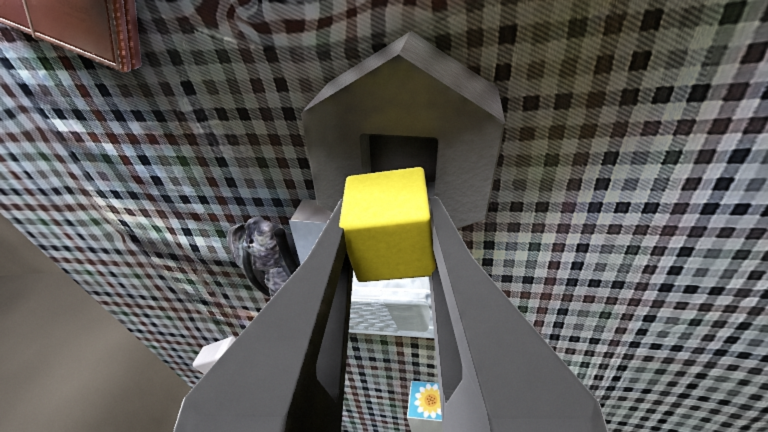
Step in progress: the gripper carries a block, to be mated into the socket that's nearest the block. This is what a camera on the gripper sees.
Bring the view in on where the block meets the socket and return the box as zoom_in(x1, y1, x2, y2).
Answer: zoom_in(270, 120, 450, 300)
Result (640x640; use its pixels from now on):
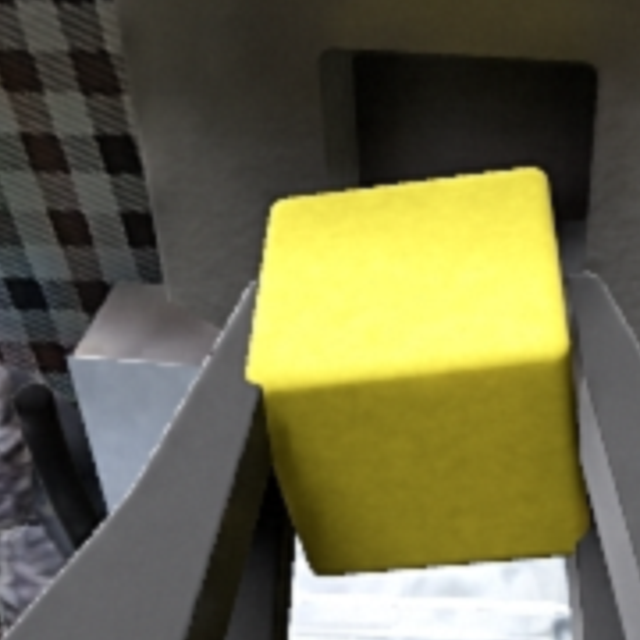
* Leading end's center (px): x=426, y=285
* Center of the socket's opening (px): x=456, y=177
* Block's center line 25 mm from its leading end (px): x=424, y=460
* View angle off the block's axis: 39 deg
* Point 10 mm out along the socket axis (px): x=442, y=224
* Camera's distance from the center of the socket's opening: 14.5 cm
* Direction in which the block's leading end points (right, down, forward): [0.02, -0.66, 0.75]
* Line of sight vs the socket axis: 32 deg
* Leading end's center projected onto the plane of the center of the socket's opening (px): x=452, y=192
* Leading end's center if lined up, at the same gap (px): x=430, y=268
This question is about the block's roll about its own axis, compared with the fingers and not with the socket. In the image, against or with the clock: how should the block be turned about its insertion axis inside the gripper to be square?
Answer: with the clock
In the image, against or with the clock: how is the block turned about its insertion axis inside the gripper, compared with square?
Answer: against the clock
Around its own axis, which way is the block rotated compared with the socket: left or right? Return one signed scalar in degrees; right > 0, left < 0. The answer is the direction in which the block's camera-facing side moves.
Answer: -8
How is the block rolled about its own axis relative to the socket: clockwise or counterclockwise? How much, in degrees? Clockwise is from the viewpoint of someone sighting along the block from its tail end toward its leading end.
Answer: Counterclockwise, 8 deg
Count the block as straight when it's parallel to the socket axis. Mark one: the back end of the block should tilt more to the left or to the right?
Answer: left
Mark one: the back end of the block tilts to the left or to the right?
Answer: right
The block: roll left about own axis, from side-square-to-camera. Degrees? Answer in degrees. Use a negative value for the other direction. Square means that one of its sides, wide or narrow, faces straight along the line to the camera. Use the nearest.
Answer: 9
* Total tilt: 9 deg
